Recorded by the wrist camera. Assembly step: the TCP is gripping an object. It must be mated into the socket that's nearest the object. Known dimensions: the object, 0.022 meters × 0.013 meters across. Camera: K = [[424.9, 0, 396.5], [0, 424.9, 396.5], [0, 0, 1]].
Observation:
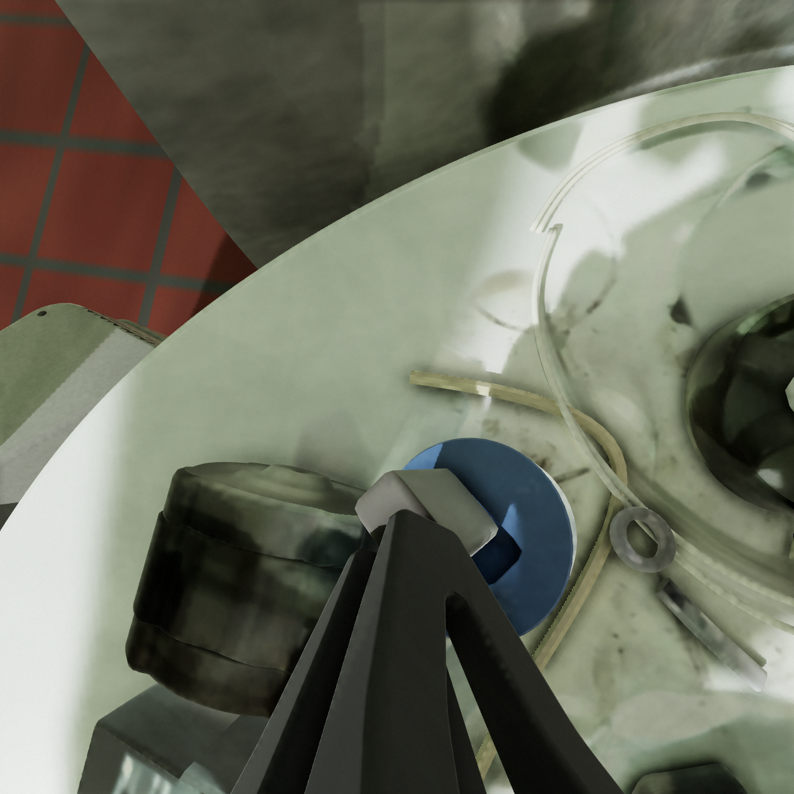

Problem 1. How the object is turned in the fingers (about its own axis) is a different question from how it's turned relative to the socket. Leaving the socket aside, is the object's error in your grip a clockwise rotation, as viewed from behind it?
No
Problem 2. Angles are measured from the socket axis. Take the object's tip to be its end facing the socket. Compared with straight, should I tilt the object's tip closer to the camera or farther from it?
Farther from the camera.
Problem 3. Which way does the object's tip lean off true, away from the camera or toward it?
Toward
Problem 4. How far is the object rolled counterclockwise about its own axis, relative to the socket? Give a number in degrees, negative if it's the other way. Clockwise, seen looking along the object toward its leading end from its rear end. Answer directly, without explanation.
-3
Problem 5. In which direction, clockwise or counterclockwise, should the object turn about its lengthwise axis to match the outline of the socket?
Counterclockwise
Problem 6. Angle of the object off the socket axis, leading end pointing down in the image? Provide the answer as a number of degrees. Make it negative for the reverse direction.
-5
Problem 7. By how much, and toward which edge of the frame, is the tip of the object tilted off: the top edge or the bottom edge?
5° toward the top edge
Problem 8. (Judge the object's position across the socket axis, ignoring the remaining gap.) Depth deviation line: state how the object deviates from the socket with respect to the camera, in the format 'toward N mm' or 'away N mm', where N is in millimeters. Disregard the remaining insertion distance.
away 0.9 mm
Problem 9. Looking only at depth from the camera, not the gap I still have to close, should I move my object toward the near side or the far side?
Toward the near side.
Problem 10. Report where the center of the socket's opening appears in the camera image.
(466, 535)
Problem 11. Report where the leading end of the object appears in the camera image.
(457, 511)
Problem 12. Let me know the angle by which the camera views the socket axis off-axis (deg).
15°
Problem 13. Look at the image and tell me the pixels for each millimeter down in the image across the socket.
3.9
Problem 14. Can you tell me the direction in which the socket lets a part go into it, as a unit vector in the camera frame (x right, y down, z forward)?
[0.41, 0.23, 0.89]
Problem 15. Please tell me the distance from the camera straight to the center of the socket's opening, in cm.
12.3 cm
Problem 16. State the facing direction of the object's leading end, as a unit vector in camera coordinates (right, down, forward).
[0.43, 0.14, 0.89]
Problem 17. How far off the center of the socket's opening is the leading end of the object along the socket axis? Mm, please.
1.9 mm
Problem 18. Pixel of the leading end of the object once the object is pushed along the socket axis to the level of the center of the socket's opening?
(459, 511)
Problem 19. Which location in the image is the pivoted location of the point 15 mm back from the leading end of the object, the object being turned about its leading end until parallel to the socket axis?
(440, 512)
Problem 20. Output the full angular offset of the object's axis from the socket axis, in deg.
5°
